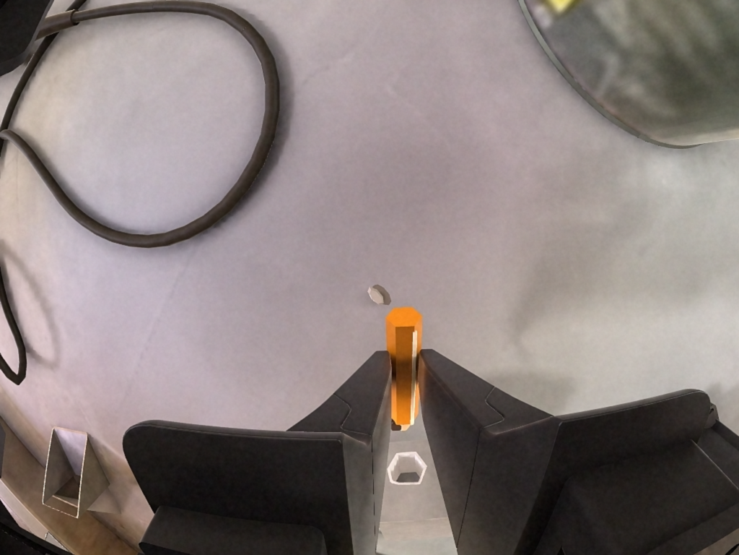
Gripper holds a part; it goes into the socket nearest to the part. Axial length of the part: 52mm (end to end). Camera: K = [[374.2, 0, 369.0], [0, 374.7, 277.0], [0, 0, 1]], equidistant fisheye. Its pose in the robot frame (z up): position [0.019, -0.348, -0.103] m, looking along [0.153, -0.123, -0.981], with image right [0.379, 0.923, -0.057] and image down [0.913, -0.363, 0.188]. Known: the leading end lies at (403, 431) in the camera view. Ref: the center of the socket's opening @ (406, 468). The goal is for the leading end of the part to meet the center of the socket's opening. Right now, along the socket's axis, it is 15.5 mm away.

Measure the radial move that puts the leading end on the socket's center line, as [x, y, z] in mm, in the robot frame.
[3.9, -1.0, 7.7]
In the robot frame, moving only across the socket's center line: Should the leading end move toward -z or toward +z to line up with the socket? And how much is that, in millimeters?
7.7 mm +z
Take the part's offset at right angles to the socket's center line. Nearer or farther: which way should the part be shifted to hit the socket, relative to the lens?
Nearer
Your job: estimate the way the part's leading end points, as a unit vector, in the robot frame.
[0.88, -0.32, -0.34]
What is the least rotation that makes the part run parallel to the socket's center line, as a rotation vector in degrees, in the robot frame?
[4, 7, 3]
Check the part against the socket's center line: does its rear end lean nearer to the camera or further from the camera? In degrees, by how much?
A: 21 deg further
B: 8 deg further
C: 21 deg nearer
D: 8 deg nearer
B
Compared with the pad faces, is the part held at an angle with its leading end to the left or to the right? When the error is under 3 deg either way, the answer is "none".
none
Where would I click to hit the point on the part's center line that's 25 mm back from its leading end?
(403, 385)
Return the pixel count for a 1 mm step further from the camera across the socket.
2.3
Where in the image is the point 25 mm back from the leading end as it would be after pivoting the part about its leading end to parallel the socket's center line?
(399, 394)
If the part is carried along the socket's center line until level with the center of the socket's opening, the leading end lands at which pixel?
(405, 449)
